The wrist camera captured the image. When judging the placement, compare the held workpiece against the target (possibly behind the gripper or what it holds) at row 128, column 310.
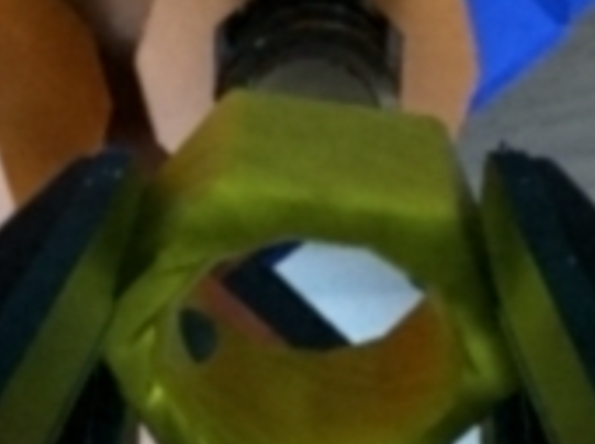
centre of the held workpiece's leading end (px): (310, 249)
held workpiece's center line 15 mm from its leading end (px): (307, 356)
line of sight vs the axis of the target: 22°
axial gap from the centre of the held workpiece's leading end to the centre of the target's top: 28.1 mm
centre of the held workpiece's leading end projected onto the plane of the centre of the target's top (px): (308, 129)
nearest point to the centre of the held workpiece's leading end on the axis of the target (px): (313, 248)
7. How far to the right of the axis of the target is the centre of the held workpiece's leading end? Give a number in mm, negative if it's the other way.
-0.2
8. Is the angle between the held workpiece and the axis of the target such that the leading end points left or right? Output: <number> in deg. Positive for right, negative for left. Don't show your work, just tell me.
+2
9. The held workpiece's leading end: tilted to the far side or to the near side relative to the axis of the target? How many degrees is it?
near side, 6°
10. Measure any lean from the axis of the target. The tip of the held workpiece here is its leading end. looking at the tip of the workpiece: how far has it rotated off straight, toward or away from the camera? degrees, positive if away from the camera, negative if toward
-6°
